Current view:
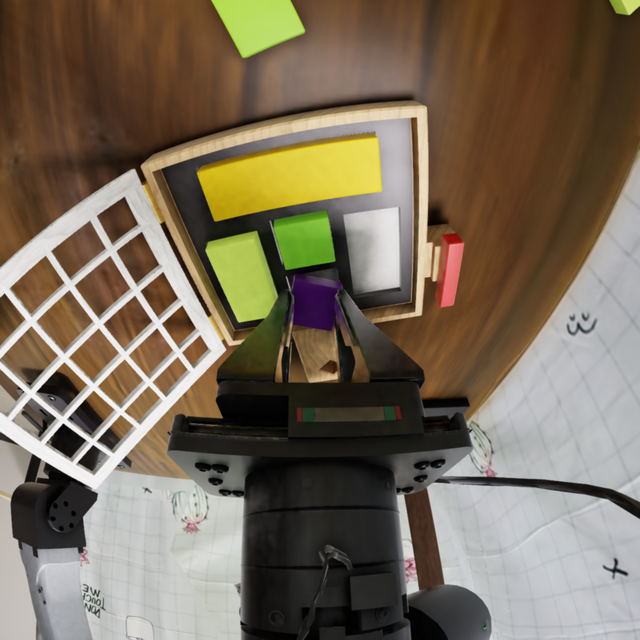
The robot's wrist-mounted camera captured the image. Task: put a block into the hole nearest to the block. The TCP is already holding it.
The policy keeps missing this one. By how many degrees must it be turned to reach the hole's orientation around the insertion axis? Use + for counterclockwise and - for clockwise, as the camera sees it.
23.0°

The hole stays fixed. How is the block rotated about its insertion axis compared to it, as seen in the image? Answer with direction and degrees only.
clockwise 23.0 degrees

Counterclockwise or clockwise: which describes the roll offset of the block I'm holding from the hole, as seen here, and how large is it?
Clockwise, 23.0°.

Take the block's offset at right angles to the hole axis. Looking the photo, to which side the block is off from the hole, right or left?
Left

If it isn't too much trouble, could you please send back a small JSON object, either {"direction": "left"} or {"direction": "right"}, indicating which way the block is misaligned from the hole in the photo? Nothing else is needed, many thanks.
{"direction": "left"}

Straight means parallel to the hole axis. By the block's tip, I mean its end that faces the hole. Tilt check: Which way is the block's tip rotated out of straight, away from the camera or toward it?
The tip is rotated 15.4° away from the camera.

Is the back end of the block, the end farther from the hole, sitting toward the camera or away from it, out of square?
Toward the camera

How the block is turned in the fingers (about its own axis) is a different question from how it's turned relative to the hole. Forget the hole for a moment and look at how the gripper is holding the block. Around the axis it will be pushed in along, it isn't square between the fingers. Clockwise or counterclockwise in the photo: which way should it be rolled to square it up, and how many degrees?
counterclockwise, 10.4 degrees

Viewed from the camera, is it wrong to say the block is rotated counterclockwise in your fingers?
Yes

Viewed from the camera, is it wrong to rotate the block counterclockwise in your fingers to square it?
No
